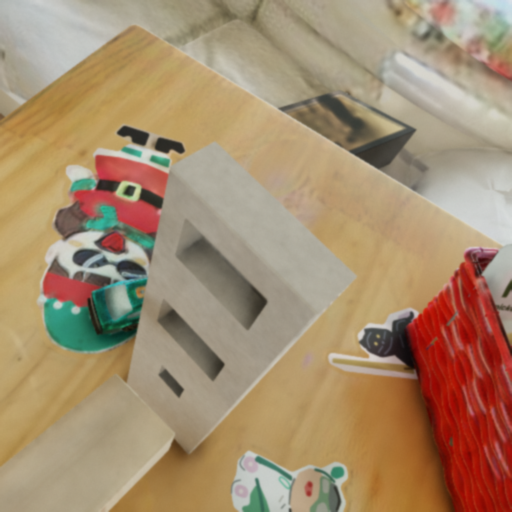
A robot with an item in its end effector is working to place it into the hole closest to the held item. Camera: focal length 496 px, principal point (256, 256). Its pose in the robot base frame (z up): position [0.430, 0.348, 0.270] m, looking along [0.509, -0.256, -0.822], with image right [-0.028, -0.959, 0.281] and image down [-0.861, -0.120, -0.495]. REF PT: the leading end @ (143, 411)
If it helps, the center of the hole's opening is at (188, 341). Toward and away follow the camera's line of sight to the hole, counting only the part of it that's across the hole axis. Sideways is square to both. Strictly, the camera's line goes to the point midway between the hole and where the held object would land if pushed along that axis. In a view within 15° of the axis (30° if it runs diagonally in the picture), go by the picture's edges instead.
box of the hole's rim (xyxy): [156, 297, 225, 382]
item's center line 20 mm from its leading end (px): (88, 461)
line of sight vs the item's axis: 73°

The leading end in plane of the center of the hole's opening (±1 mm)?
no
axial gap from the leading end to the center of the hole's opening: 28 mm
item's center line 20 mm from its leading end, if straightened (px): (86, 460)
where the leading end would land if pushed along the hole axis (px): (209, 353)

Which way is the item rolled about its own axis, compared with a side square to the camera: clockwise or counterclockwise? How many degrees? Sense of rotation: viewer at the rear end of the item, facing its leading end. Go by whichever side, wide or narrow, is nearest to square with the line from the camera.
12° counterclockwise

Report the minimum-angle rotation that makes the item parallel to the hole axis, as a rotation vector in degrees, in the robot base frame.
[-3, -3, -2]

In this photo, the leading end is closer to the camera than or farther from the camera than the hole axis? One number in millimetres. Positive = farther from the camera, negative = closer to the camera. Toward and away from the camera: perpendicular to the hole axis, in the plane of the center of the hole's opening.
-7

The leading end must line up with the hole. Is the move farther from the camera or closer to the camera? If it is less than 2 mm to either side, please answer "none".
farther

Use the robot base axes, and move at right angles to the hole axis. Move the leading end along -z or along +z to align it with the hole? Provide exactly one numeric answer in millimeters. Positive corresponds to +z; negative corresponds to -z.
-6

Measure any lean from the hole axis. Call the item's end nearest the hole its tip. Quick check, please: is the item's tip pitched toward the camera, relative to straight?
No

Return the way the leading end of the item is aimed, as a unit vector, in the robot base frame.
[0.72, -0.69, -0.08]

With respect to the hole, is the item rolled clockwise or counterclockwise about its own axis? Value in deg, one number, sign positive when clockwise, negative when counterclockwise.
-5
